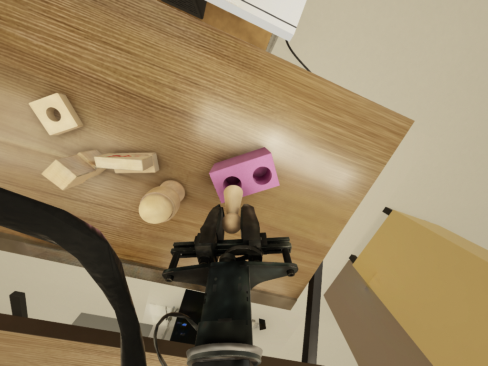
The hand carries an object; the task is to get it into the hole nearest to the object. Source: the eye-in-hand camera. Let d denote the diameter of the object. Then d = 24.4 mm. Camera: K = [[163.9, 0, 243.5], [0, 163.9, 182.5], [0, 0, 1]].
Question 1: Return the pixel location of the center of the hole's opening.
(232, 185)
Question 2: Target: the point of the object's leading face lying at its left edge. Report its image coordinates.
(223, 192)
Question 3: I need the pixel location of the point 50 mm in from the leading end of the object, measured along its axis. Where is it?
(232, 223)
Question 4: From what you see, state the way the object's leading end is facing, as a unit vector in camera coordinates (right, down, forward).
[-0.03, -0.56, 0.83]
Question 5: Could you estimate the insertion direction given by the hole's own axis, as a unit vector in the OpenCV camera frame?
[-0.03, -0.34, 0.94]
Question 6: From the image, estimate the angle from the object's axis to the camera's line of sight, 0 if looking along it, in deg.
37°
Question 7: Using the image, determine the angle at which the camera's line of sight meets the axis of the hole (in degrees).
21°
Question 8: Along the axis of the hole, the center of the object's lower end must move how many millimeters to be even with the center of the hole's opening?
Unclear from this far: about 12 to 35 mm. A closer look would help.
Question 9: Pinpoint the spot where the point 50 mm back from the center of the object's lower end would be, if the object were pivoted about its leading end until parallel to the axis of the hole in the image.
(232, 213)
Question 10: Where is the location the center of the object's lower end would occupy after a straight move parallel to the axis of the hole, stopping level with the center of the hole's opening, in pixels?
(233, 187)
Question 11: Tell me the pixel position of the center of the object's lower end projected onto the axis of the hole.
(231, 190)
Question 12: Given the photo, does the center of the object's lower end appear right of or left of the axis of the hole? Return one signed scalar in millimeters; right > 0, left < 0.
+2.1
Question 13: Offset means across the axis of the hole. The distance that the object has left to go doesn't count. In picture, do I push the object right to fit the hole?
No
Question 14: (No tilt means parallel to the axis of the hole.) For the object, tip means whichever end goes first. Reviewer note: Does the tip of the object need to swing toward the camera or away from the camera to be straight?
The tip needs to swing 14° away from the camera.
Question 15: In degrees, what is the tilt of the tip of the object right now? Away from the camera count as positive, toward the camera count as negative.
-14°
